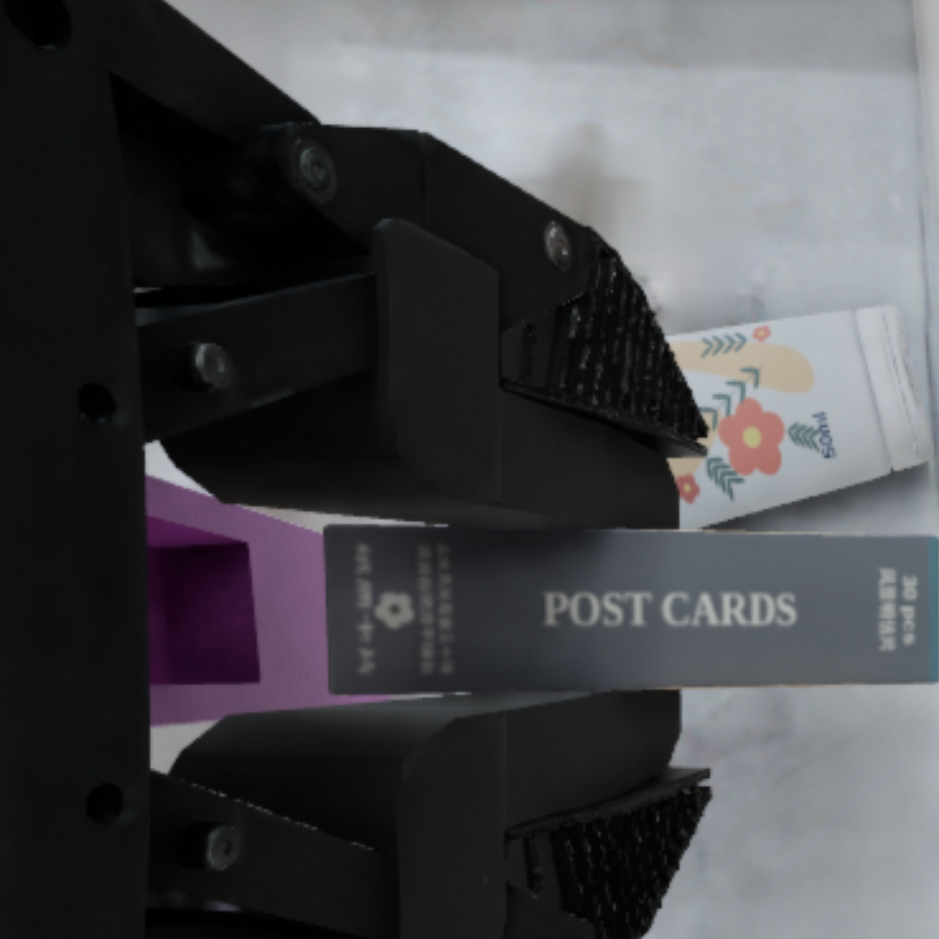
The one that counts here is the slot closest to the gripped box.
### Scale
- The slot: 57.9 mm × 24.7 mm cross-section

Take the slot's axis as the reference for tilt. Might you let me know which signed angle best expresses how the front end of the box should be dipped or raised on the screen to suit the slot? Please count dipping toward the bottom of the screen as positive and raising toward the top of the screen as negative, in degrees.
+4°

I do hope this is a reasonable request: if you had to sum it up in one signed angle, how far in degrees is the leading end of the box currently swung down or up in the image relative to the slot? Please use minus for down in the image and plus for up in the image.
+4°

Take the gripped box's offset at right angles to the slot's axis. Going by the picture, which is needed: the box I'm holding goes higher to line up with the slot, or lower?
higher

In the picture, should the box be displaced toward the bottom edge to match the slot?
No

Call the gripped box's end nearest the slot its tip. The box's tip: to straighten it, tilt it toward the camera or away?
Away, by 8°.

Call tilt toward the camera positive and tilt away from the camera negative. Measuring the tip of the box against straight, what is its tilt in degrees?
+8°

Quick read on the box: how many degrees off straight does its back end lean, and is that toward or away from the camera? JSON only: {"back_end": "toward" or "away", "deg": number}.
{"back_end": "away", "deg": 8}
